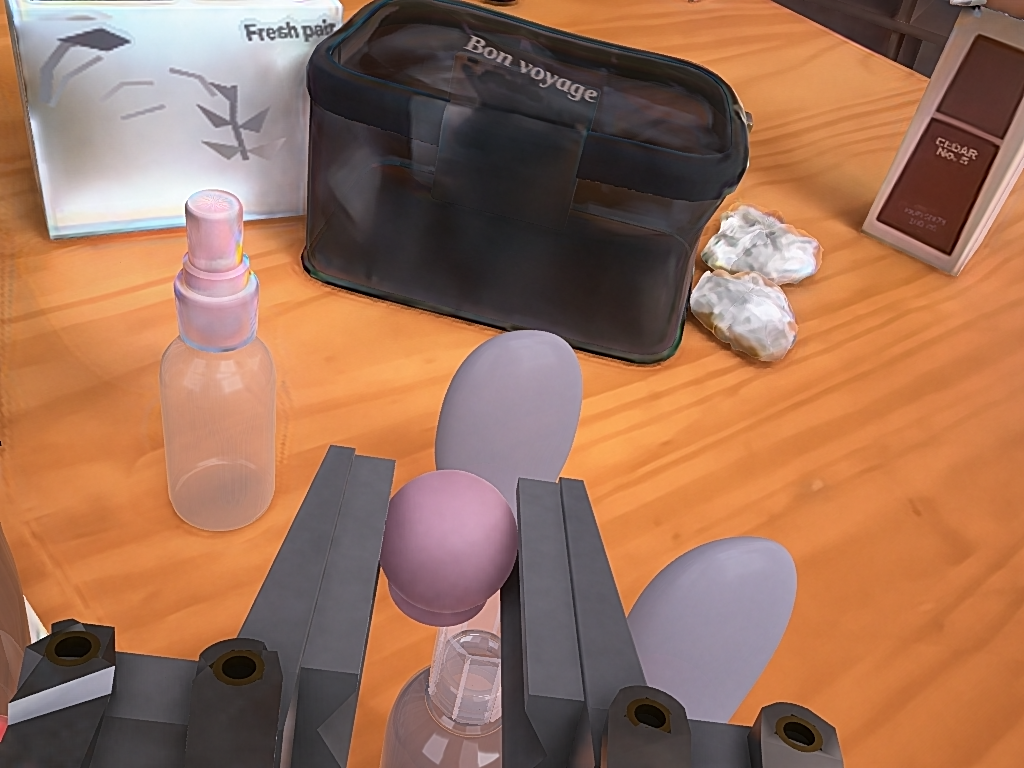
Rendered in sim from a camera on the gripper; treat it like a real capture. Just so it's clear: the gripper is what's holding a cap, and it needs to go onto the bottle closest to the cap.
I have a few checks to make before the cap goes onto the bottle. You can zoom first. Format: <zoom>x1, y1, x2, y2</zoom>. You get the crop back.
<zoom>250, 400, 600, 750</zoom>
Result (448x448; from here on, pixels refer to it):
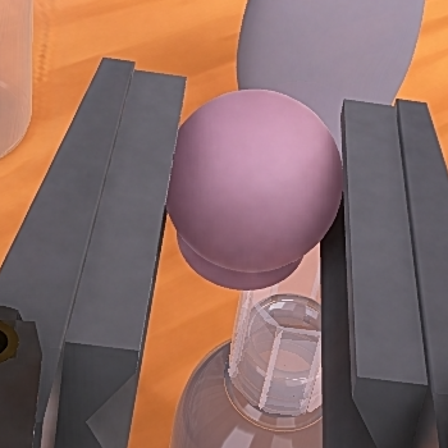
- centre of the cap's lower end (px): (241, 235)
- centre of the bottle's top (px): (303, 285)
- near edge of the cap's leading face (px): (228, 289)
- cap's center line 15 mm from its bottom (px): (255, 170)
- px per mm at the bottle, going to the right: 6.8
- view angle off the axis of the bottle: 36°
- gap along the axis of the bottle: 4.6 mm
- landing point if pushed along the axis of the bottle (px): (238, 254)
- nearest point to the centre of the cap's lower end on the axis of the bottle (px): (308, 267)
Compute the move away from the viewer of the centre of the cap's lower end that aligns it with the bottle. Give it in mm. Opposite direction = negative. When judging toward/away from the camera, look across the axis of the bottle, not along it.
-2.9
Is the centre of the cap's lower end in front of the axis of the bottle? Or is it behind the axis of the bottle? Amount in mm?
2.9 mm behind
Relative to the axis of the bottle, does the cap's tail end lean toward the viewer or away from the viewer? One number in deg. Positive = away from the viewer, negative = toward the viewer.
-1
